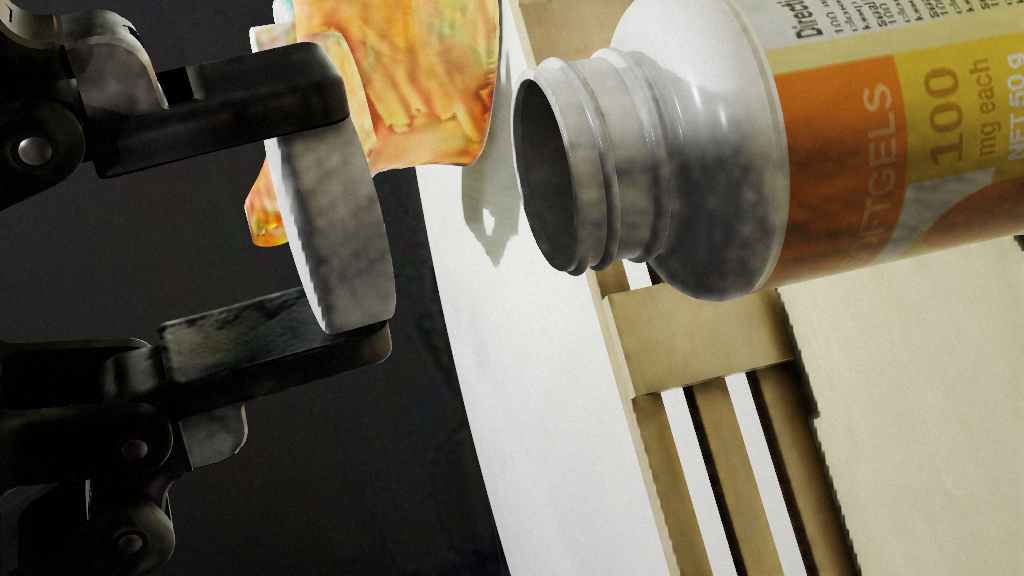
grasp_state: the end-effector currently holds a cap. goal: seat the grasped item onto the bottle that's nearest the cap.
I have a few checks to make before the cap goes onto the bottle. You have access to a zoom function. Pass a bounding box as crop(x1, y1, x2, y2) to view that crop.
crop(180, 0, 670, 490)
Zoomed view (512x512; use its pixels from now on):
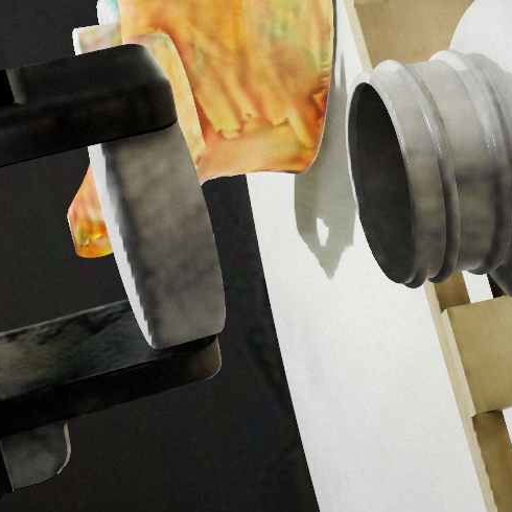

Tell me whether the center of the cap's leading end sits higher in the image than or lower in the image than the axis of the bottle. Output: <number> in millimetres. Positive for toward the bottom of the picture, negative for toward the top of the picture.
-0.8

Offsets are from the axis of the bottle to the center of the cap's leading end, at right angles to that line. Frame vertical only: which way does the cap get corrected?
Toward the bottom

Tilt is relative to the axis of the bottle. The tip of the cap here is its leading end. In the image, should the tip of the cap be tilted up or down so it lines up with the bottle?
down

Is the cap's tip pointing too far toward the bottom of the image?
No

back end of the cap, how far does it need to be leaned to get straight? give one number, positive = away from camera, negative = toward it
+2°

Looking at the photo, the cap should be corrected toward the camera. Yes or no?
Yes

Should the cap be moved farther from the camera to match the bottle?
No
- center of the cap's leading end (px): (185, 211)
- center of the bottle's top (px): (377, 179)
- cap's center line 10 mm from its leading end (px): (125, 226)
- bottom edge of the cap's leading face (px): (218, 332)
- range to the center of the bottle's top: 20.2 cm
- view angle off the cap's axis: 81°
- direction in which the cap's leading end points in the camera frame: [0.93, -0.27, 0.26]
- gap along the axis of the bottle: 31.3 mm
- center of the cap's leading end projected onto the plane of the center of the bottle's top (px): (369, 176)
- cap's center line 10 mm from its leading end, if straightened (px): (123, 222)
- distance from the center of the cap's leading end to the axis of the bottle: 4.2 mm
